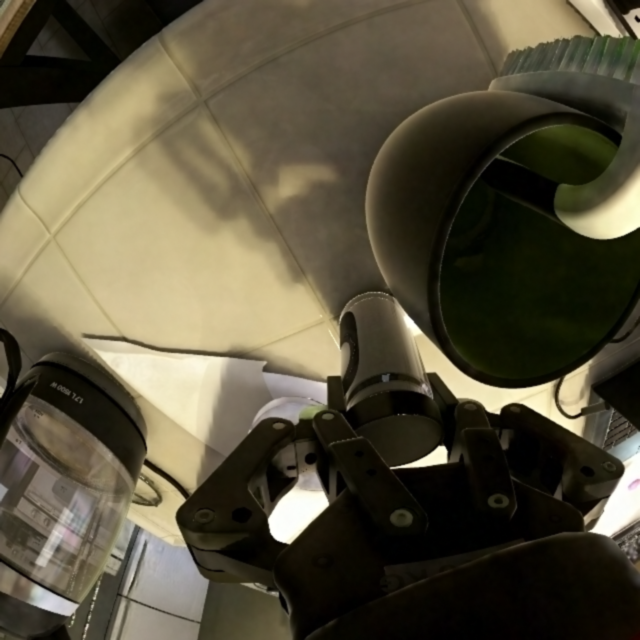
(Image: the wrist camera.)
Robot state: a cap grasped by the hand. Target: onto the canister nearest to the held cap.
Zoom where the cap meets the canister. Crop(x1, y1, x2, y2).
crop(310, 370, 470, 530)
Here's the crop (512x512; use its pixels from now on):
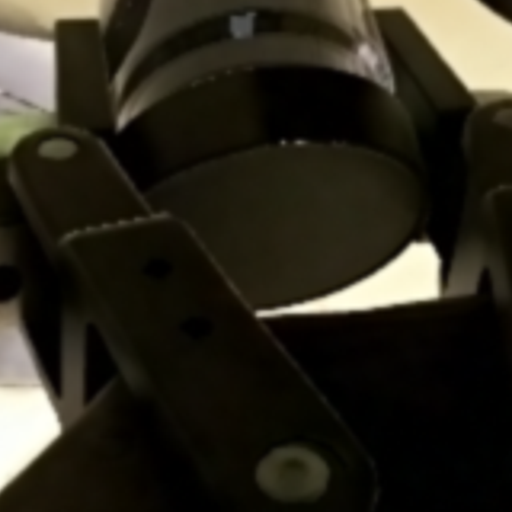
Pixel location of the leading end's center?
(257, 167)
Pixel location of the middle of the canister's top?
(252, 131)
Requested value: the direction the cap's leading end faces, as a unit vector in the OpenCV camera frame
[0.00, -0.60, 0.80]
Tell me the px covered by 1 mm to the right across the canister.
6.9
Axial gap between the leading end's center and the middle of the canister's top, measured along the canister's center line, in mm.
6.9 mm
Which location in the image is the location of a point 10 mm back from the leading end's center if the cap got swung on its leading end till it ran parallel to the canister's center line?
(265, 224)
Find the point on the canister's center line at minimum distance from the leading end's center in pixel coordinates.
(258, 167)
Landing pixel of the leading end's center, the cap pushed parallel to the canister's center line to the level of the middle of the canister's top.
(251, 132)
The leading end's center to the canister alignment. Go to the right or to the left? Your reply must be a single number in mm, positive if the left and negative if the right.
-0.2
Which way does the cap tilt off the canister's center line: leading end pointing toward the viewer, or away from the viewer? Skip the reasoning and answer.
Toward
